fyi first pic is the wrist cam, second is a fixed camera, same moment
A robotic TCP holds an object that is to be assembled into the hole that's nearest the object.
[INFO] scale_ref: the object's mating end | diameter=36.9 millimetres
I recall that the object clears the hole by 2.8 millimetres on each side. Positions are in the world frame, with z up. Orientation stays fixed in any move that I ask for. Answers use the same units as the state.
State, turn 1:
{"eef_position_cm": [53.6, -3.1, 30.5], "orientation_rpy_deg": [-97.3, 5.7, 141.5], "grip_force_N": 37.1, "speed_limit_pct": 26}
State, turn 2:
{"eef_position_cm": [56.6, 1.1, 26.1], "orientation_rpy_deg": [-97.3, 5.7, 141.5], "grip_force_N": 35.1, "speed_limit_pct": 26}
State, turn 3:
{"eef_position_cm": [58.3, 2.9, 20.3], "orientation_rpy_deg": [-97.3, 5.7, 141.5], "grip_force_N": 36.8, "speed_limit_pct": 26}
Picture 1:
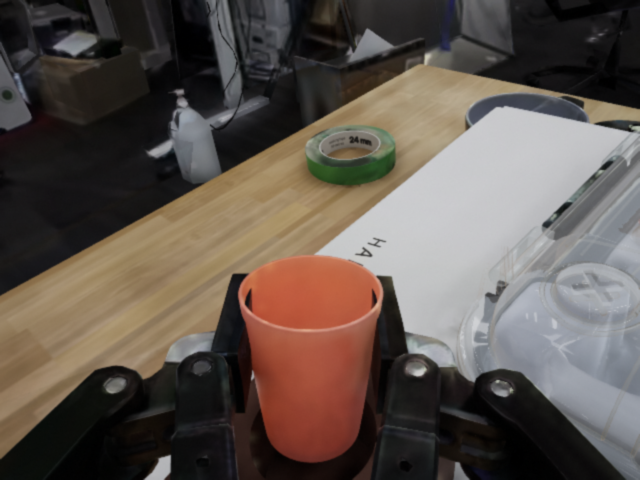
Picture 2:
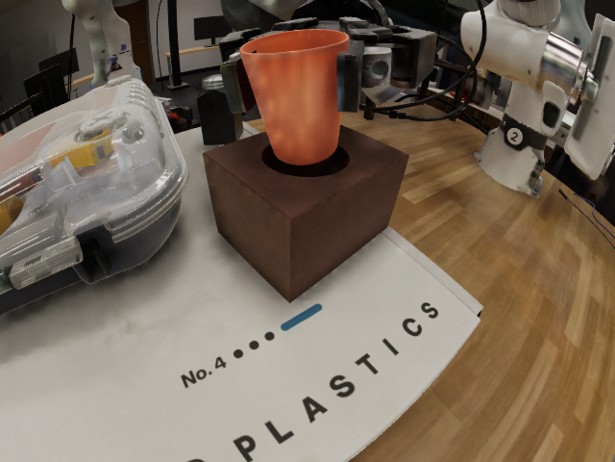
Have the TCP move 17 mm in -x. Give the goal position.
[56.6, 2.9, 20.3]

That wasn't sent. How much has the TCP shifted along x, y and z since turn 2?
[1.7, 1.8, -5.8]
